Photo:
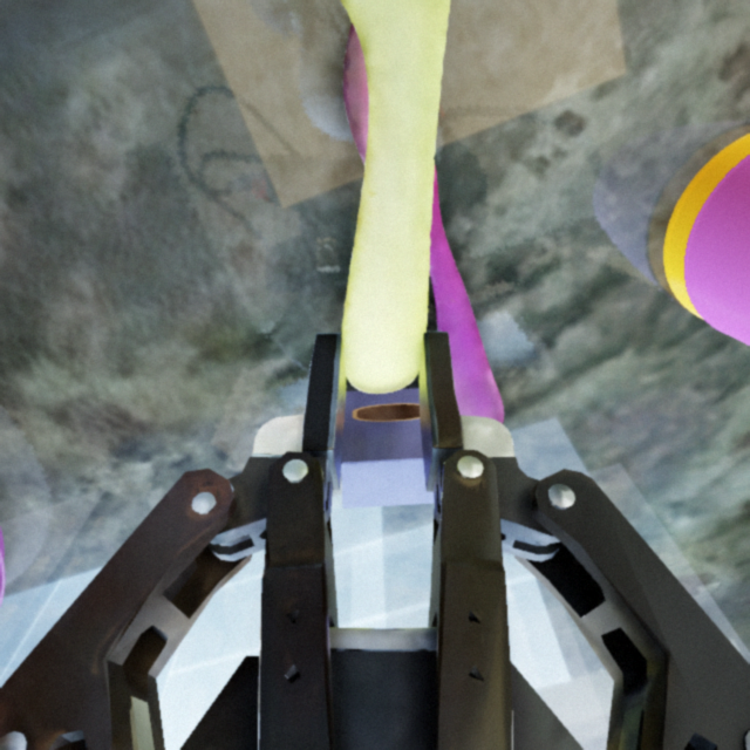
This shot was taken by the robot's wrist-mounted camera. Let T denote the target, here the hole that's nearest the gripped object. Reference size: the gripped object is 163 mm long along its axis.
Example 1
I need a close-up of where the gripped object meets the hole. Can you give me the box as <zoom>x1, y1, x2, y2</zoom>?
<zoom>190, 150, 520, 480</zoom>
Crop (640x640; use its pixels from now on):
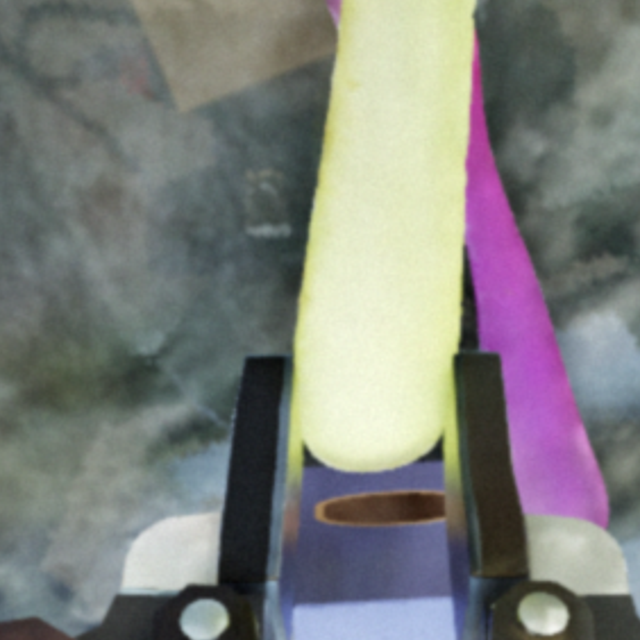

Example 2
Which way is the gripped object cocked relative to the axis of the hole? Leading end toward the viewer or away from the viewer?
Toward

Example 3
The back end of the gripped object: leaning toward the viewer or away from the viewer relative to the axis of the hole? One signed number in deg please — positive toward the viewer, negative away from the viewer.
-4

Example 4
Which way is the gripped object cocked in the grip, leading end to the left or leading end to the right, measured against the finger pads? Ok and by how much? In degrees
Left, 1°

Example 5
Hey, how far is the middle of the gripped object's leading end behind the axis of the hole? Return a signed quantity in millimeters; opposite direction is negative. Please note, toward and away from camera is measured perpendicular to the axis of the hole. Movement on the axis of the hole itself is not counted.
-1.1

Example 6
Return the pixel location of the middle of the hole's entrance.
(394, 508)

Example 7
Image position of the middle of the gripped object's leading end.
(370, 467)

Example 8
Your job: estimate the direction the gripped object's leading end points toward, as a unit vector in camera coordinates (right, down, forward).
[-0.02, 0.61, 0.79]

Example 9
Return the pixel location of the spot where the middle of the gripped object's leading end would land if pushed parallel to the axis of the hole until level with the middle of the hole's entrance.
(366, 510)

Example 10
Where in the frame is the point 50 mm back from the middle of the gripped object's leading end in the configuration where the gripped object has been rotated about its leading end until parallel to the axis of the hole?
(389, 241)
